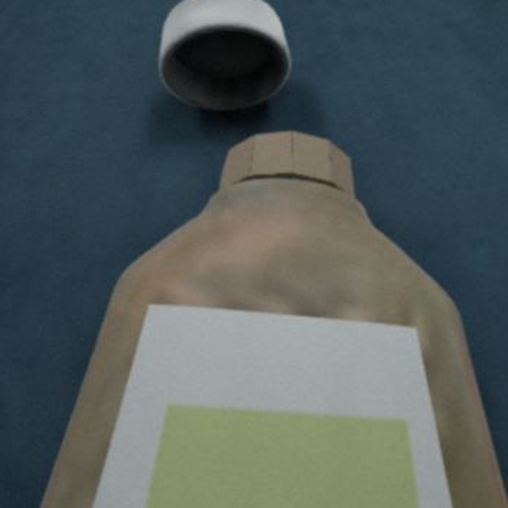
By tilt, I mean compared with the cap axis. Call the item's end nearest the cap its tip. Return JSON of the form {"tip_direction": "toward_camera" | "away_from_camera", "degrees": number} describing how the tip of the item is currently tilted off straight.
{"tip_direction": "away_from_camera", "degrees": 12.1}
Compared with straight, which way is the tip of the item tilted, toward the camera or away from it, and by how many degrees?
Away from the camera, 12.1°
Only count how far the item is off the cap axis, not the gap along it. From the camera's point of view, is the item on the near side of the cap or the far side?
The far side.
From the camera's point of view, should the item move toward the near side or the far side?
Toward the near side.
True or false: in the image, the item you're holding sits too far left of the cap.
False
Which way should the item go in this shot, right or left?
It should go left.
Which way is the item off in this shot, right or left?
It's off to the right.
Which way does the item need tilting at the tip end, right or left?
Left
